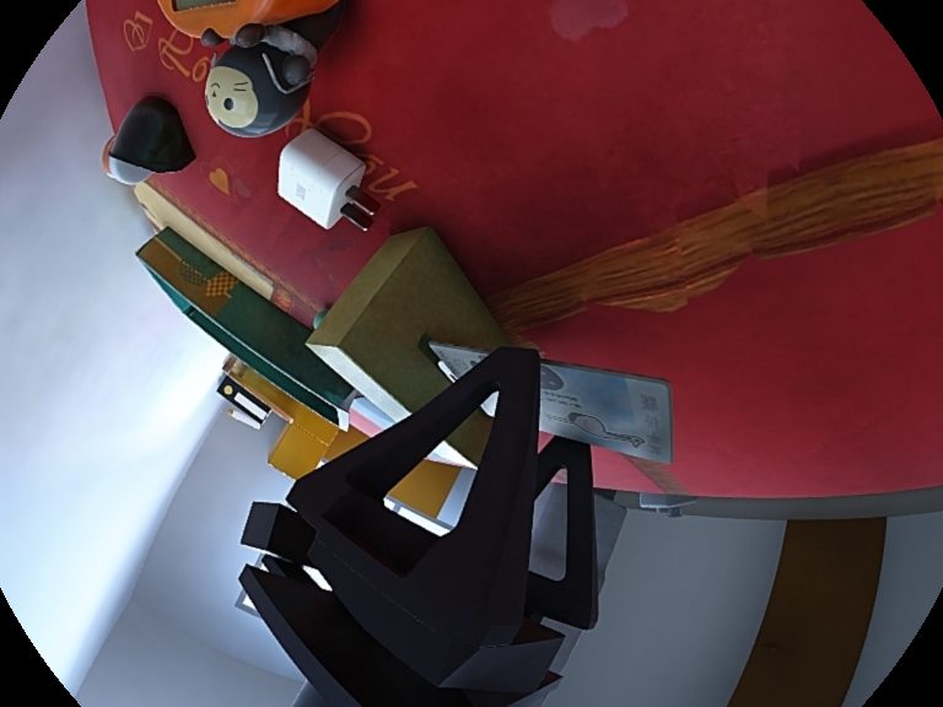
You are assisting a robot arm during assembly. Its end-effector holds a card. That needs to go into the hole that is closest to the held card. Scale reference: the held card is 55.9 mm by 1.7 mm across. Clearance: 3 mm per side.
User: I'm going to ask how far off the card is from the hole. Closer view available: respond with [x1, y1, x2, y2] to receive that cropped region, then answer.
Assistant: [180, 100, 690, 610]
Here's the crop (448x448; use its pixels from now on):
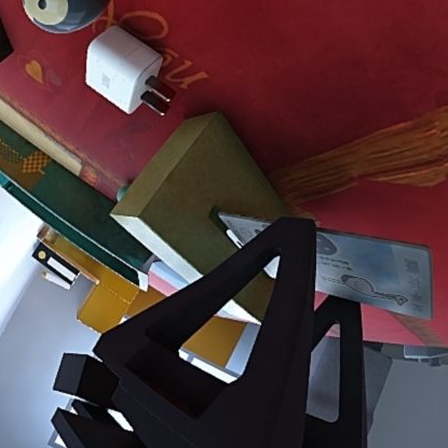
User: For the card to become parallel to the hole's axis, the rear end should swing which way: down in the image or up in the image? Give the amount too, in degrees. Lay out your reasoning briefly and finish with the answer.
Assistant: Leading end at [237, 245]
50 mm back along its center line: [323, 266]
If it were straight, that would be at [326, 258]
The difference has a component of 8.2 px down in the image
At about 2.41 px/mm, that's 8.2 / 2.41 = 3.4 mm
Its rear end leans asin(3.4 / 50) = 4° that way, so its leading end points up in the image
So: Up, 4°
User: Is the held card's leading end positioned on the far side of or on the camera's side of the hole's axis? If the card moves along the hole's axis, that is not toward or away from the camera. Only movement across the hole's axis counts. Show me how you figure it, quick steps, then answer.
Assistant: Leading end at [237, 245], hole at [244, 246]
Gap along the axis ≈ 1.1 mm
Pushed straight in, it lands at [236, 244]
Its miss has a component of 8.4 px towards the camera
Scale that way ≈ 1.3 px/mm
Offset = 8.4 / 1.3 = 6.5 mm
So: Camera's side
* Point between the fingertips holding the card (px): [326, 263]
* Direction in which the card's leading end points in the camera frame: [-0.74, -0.13, 0.66]
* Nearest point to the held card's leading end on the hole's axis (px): [246, 246]
